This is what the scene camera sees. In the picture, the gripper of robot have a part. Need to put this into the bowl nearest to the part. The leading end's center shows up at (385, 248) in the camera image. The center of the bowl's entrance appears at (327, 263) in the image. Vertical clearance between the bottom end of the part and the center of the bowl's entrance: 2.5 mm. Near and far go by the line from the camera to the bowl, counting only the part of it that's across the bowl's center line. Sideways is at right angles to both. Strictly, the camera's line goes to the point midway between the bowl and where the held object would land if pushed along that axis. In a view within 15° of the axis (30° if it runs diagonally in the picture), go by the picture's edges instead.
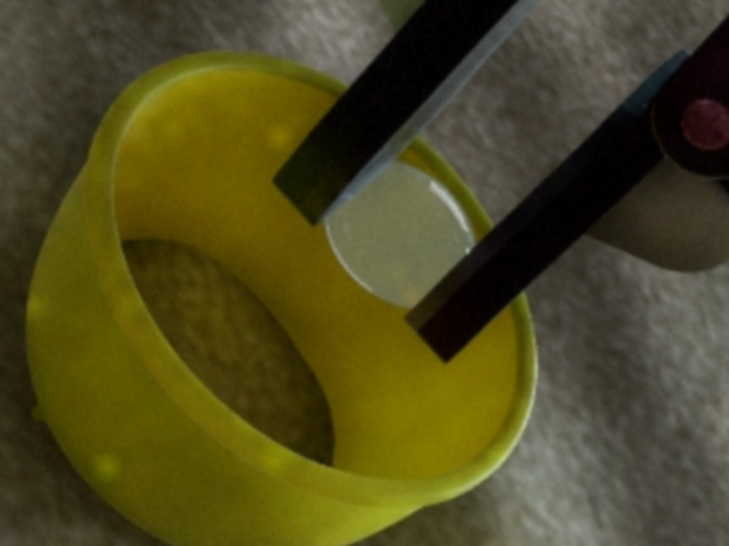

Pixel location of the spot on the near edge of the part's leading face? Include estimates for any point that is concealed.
(346, 286)
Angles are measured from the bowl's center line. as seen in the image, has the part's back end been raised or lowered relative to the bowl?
it's been raised.
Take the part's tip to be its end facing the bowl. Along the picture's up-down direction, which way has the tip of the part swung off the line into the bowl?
Downward
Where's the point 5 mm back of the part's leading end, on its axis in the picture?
(409, 224)
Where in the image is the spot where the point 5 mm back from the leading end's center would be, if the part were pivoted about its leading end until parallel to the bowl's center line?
(410, 224)
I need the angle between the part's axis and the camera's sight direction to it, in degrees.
49°
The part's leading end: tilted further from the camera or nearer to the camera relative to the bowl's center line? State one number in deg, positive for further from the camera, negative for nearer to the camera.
+2
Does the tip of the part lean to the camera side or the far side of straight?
It leans to the far side, by 2°.
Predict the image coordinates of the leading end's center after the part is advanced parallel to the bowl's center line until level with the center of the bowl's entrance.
(373, 260)
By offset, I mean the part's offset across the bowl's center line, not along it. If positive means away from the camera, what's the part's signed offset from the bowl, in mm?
+6 mm
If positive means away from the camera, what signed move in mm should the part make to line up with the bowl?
-6 mm
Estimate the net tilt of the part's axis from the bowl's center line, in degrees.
3°
